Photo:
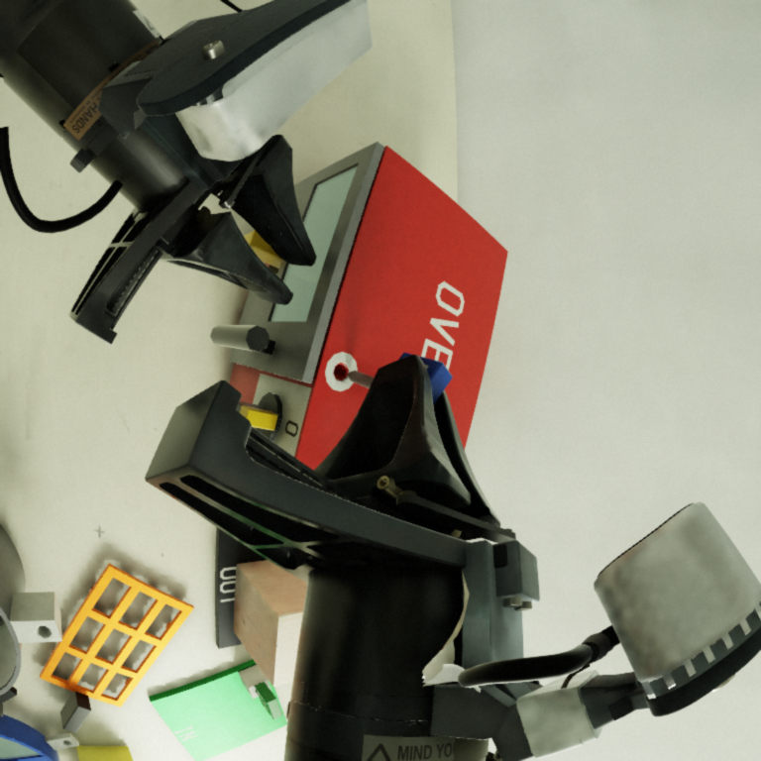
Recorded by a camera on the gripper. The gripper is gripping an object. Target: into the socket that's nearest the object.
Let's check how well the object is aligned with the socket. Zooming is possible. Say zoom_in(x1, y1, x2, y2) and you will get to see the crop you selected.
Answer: zoom_in(290, 330, 390, 430)
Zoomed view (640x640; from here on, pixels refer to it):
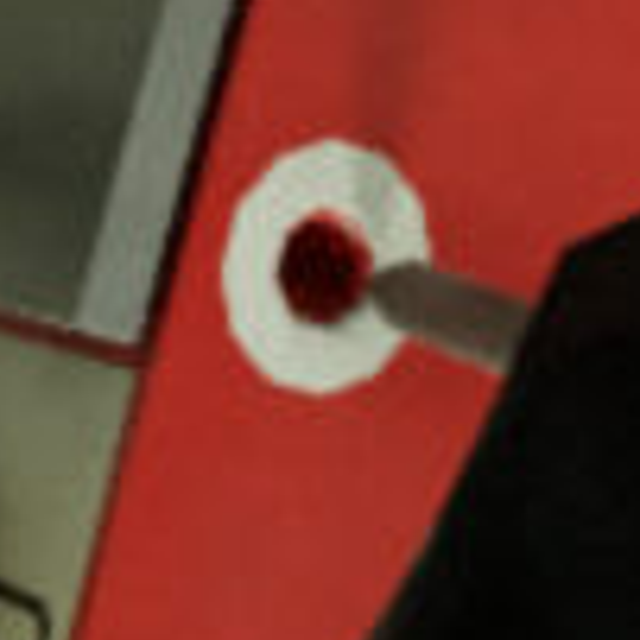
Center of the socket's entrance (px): [328, 267]
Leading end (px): [375, 283]
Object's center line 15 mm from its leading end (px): [480, 324]
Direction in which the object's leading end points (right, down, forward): [-0.60, -0.22, 0.77]
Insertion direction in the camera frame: [-0.66, -0.13, 0.74]
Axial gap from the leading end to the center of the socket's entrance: 1.8 mm
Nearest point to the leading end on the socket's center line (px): [342, 270]
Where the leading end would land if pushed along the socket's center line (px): [362, 280]
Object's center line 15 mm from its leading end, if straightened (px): [492, 306]
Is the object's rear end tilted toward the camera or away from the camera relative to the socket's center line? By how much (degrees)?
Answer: Toward, 3 degrees
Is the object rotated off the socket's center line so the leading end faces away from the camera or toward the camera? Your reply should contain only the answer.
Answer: Away
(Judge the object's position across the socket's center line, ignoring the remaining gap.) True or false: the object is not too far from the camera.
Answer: False
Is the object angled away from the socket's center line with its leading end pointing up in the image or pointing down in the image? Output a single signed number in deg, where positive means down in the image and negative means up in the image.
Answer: -6
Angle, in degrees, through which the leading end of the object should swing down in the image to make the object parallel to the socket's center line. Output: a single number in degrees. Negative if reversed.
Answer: 6
